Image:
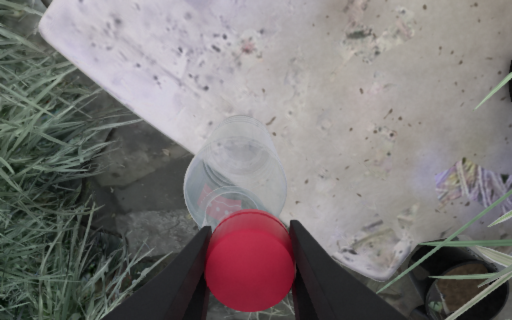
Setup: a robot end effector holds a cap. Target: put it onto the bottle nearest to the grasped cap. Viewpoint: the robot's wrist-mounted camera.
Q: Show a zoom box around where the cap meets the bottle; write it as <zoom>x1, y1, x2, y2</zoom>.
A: <zoom>130, 120, 330, 320</zoom>
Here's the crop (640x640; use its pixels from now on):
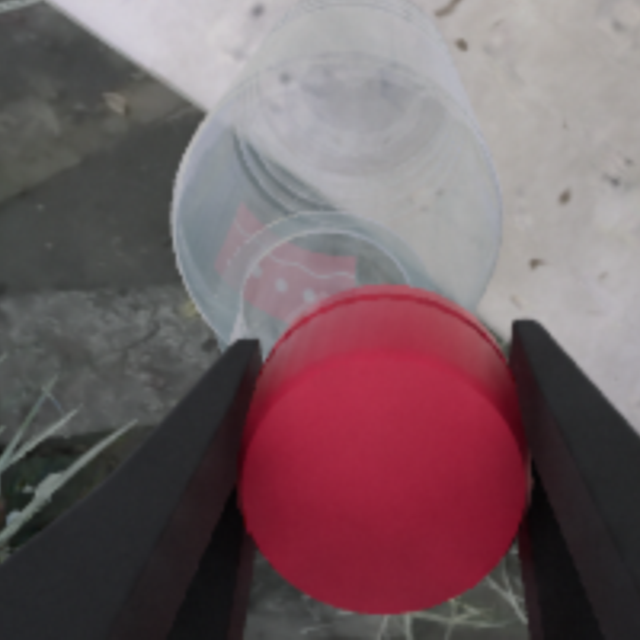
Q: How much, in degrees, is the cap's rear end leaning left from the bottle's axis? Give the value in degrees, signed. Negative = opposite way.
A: +2
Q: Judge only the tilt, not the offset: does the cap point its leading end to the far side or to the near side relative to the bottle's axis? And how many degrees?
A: Far side, 4°
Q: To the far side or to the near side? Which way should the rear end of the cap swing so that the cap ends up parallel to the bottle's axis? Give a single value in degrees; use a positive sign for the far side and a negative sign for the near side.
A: +4
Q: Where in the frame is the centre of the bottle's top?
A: (319, 375)
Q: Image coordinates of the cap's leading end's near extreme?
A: (394, 283)
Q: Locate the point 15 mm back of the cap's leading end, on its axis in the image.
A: (384, 476)
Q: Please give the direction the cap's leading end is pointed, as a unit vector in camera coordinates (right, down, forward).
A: [0.00, -0.20, 0.98]
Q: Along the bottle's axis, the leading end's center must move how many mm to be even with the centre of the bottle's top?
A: 7.0 mm
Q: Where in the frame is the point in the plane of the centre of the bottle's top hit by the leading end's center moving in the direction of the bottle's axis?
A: (386, 376)
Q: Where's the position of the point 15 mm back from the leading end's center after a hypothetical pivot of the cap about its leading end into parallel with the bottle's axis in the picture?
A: (387, 483)
